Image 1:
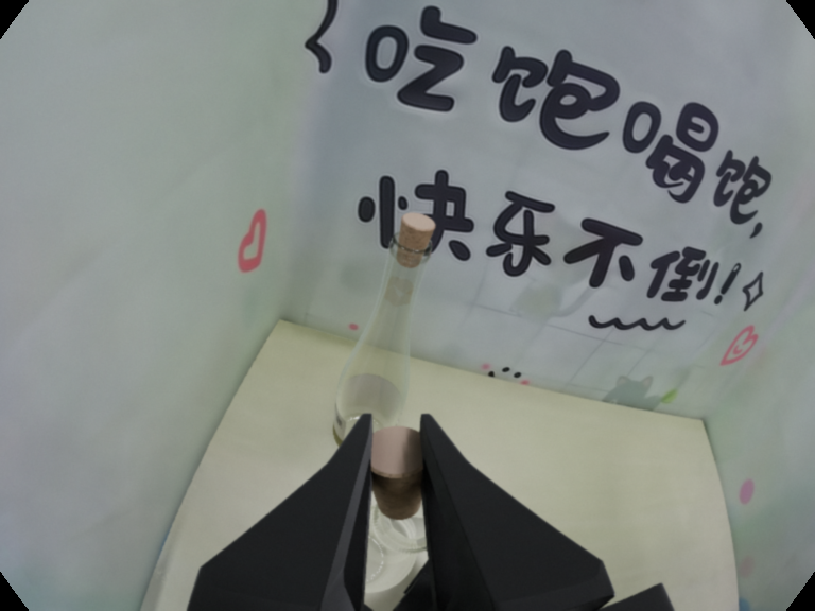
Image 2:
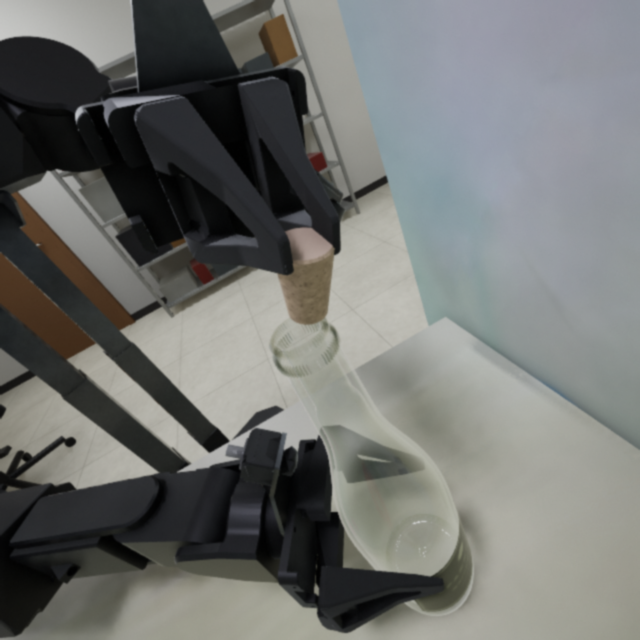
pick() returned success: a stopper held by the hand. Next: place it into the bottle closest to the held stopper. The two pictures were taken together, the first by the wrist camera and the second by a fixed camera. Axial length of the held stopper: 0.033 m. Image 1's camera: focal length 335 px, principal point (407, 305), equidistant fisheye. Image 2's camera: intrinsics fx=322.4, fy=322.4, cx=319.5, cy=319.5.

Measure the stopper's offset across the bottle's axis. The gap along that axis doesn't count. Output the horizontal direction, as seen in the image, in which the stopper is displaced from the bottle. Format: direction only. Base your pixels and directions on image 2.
right
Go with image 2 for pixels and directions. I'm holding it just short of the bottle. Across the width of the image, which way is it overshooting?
To the right.
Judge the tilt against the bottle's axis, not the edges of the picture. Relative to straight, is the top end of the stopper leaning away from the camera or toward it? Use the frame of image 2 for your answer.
It leans 16 degrees toward the camera.
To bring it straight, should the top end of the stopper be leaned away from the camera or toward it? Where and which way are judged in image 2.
Lean it 16 degrees away from the camera.
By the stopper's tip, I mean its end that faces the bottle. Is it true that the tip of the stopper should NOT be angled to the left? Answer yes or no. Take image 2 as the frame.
yes
